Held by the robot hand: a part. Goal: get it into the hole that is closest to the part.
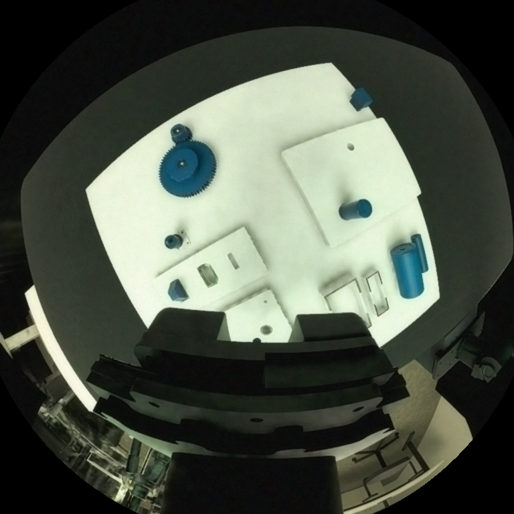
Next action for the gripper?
Swing the part's tail end 8.3° farther from the camera, pivoting on its leading end. Move the part 10.2 mm right and 3.6 mm farther from the camera. Then guide it straight in.
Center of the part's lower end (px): (256, 341)
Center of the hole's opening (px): (266, 330)
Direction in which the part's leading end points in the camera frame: [0.00, 0.02, 1.00]
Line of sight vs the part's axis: 23.8°
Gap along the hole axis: 28.0 mm
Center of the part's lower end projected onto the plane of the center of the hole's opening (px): (256, 327)
